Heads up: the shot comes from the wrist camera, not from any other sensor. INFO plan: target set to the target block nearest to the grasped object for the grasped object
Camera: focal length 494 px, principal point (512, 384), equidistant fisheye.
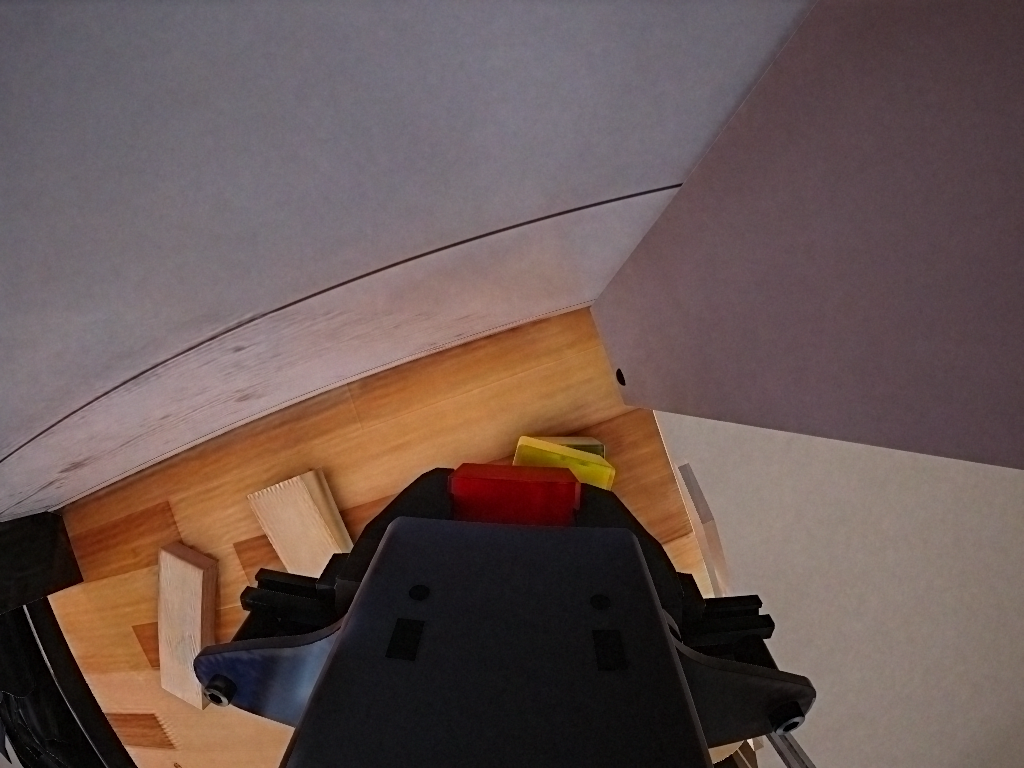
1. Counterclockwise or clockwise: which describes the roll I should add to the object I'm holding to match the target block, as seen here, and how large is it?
Clockwise, 12°.
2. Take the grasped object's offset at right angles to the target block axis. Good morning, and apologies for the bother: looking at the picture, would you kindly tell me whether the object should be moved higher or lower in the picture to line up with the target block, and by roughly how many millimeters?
Higher, by 1.9 mm
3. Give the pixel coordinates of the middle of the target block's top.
(554, 505)
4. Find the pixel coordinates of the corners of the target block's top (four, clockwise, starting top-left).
(518, 443), (617, 468), (589, 563), (492, 539)
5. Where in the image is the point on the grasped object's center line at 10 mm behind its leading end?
(512, 523)
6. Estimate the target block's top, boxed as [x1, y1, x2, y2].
[492, 443, 617, 563]
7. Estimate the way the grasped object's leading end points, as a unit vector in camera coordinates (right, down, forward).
[0.01, 0.05, 1.00]
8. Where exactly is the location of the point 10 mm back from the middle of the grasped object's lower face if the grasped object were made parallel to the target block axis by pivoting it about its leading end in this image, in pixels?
(512, 524)
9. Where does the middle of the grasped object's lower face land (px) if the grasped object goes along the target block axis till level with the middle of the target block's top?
(513, 511)
